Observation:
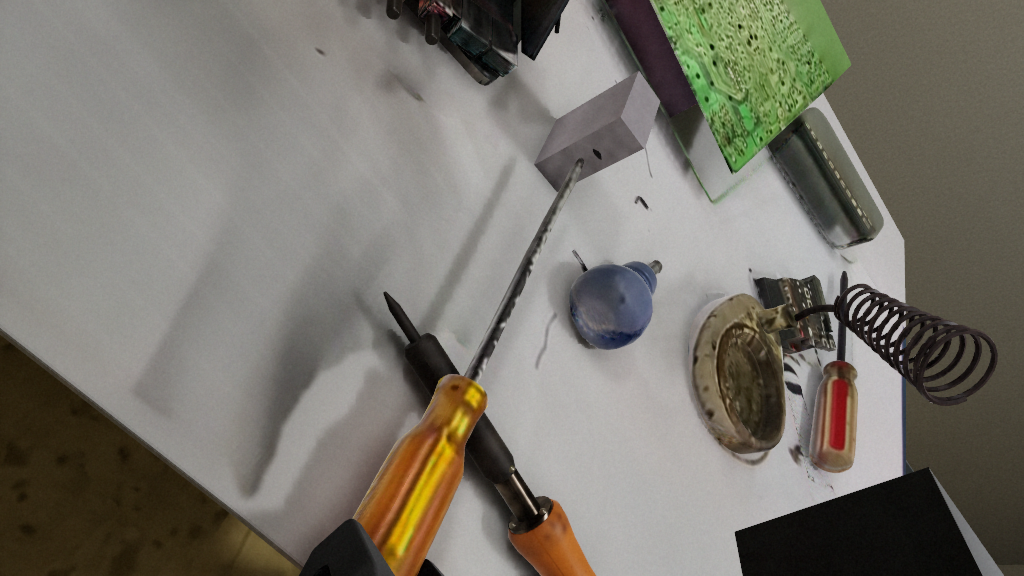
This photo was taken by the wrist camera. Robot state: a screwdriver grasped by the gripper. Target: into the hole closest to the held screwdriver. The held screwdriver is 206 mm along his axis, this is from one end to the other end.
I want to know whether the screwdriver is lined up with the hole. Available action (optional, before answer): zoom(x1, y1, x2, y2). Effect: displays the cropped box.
zoom(540, 110, 640, 210)
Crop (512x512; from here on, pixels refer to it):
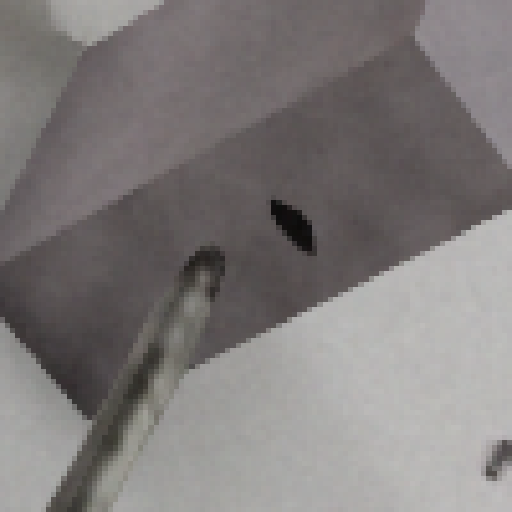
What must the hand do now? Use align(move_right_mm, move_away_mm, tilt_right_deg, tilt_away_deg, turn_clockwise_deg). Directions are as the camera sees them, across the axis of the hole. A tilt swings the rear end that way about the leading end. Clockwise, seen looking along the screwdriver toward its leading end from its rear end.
align(5.5, -1.9, 3, -2, 0)
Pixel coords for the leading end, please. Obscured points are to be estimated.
(215, 251)
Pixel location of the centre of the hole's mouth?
(295, 225)
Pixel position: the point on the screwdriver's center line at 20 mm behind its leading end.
(142, 393)
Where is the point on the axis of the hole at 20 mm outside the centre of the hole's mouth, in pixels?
(239, 363)
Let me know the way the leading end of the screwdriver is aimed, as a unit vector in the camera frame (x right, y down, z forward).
[0.37, -0.70, 0.61]
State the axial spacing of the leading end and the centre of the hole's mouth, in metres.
0.0049
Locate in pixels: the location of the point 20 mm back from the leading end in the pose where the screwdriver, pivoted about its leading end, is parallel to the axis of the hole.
(156, 390)
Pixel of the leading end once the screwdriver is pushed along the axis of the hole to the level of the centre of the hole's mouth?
(229, 219)
